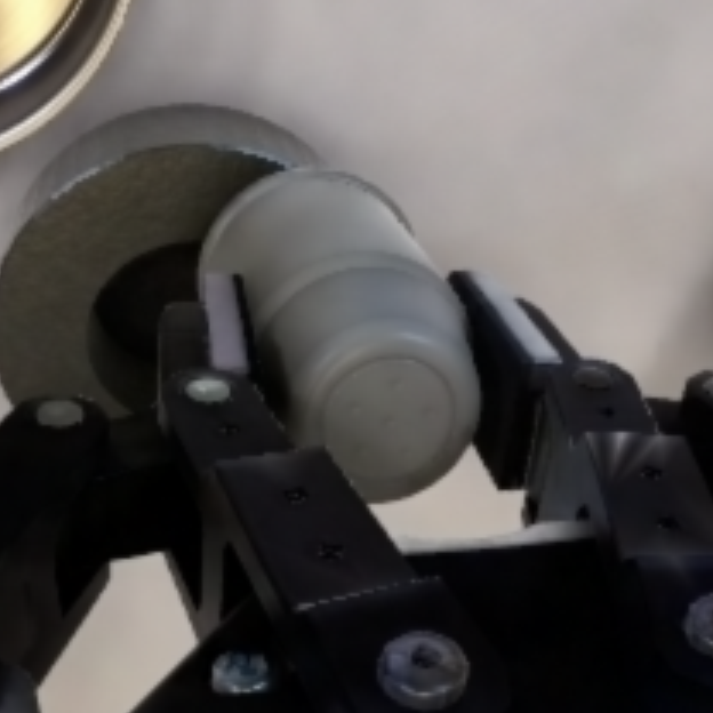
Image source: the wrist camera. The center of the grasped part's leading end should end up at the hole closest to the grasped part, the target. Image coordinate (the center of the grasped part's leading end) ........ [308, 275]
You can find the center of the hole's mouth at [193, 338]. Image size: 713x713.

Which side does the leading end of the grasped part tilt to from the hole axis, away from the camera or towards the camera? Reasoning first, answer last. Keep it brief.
Leading end at [308, 275]
50 mm back along its center line: [357, 364]
If it were straight, that would be at [358, 409]
The difference has a component of 41.3 px towards the camera
At about 5.12 px/mm, that's 41.3 / 5.12 = 8.1 mm
Its rear end leans asin(8.1 / 50) = 9° that way, so its leading end points away from the camera
Answer: Away

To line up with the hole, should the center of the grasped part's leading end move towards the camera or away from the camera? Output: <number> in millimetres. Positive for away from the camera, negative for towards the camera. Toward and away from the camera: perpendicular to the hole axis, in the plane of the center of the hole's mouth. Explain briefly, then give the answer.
Leading end at [308, 275], hole at [193, 338]
Gap along the axis ≈ 6.4 mm
Pushed straight in, it lands at [303, 261]
Its miss has a component of 49.4 px towards the camera
Scale that way ≈ 4.09 px/mm
Offset = 49.4 / 4.09 = 12.1 mm
Answer: +12.1
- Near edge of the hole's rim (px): [167, 244]
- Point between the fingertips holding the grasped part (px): [339, 321]
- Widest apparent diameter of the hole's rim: 214 px
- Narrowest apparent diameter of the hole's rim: 184 px
